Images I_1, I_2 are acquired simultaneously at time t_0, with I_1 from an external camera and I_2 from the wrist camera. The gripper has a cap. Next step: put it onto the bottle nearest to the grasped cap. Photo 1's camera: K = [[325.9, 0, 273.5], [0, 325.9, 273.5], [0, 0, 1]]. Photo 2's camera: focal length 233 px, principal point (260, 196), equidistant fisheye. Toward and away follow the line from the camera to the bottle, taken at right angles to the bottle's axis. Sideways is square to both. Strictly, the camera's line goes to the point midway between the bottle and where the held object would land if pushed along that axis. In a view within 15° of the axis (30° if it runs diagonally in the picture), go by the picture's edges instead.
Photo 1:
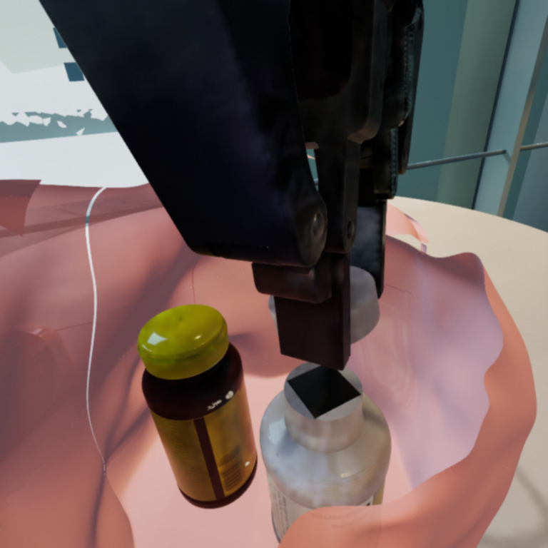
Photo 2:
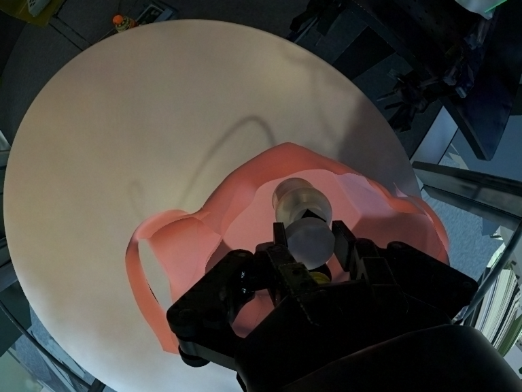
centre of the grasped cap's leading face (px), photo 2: (306, 240)
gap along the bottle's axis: 27.3 mm
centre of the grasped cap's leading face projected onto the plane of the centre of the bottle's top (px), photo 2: (300, 227)
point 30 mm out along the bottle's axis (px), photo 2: (318, 238)
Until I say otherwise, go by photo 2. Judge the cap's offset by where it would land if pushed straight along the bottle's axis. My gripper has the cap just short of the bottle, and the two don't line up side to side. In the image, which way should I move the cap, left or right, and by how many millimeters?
Right, 8.5 mm
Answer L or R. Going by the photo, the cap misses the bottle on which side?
L
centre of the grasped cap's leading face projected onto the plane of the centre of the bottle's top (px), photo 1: (326, 371)
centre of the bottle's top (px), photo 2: (310, 225)
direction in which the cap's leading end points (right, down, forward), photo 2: [-0.07, -0.40, 0.91]
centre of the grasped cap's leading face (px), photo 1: (326, 317)
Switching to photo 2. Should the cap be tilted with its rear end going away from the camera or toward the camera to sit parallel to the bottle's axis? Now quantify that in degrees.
toward, 11°
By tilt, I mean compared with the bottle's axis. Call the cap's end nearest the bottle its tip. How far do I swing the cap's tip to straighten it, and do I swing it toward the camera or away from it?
11°, away from the camera
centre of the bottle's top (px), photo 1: (322, 387)
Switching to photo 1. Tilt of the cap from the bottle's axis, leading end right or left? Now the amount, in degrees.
right, 11°
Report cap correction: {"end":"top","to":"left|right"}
{"end":"top","to":"right"}
